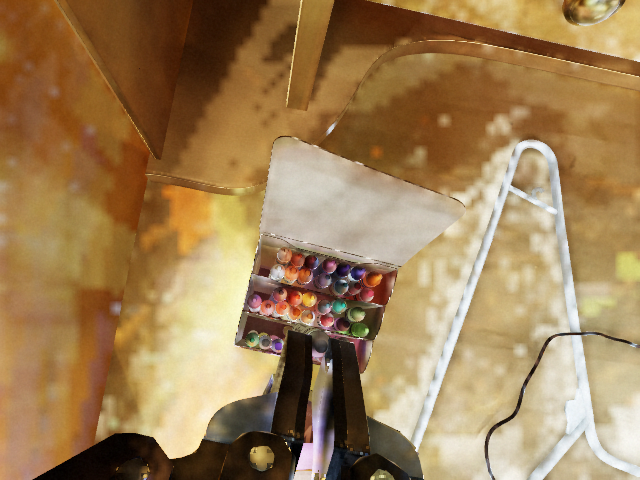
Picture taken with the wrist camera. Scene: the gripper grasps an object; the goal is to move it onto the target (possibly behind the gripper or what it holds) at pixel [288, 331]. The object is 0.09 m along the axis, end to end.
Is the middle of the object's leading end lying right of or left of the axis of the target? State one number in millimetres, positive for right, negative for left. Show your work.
Leading end at (299, 330), target at (288, 331)
Gap along the axis ≈ 105.0 mm
Pushed straight on, it lands at (284, 328)
Its miss has a component of 3.9 px left
Scale that way ≈ 1.36 px/mm
Offset = 3.9 / 1.36 = 2.9 mm
Answer: -2.9
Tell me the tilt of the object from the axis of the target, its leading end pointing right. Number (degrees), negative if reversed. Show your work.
Leading end at (299, 330)
50 mm back along its center line: (308, 337)
If it were straight, that would be at (314, 333)
The difference has a component of 5.6 px left
At about 2.75 px/mm, that's 5.6 / 2.75 = 2.0 mm
Its tail end leans asin(2.0 / 50) = 2° that way, so its leading end points right
Answer: 2
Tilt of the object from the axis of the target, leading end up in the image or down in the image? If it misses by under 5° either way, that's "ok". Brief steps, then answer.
Leading end at (299, 330)
50 mm back along its center line: (308, 337)
If it were straight, that would be at (314, 333)
The difference has a component of 4.1 px down in the image
At about 2.85 px/mm, that's 4.1 / 2.85 = 1.4 mm
Its tail end leans asin(1.4 / 50) = 2° that way, so its leading end points up in the image
Answer: ok
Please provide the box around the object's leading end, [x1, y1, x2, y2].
[291, 322, 307, 338]
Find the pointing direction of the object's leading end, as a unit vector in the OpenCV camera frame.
[-0.11, 0.17, 0.98]
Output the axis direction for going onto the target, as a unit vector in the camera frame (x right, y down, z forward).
[-0.15, 0.20, 0.97]
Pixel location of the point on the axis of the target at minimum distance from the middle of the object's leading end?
(305, 335)
